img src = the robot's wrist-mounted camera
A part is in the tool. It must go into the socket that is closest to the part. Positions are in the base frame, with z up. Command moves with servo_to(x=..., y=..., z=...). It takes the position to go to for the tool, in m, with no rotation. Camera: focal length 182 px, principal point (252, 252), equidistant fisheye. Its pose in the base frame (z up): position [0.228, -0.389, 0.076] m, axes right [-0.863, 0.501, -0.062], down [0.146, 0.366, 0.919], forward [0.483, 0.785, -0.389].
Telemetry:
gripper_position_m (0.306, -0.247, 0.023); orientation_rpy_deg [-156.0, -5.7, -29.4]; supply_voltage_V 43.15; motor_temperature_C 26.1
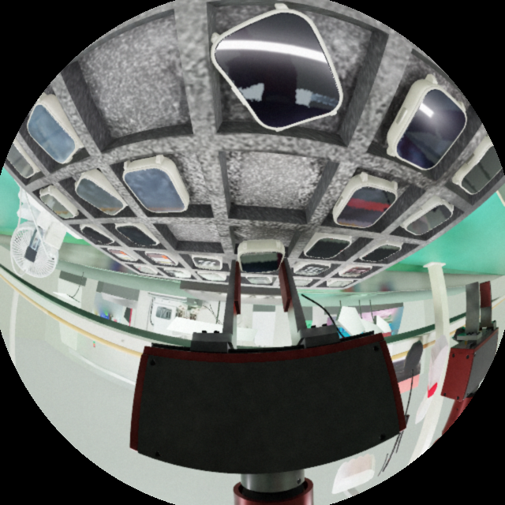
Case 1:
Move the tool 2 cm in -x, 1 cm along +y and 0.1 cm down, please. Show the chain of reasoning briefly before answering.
Now at (0.306, -0.247, 0.023)
Move by (-0.020, 0.010, -0.001)
x: 0.306 - 0.020 = 0.286
y: -0.247 + 0.010 = -0.237
z: 0.023 - 0.001 = 0.022
So: servo_to(x=0.286, y=-0.237, z=0.022)
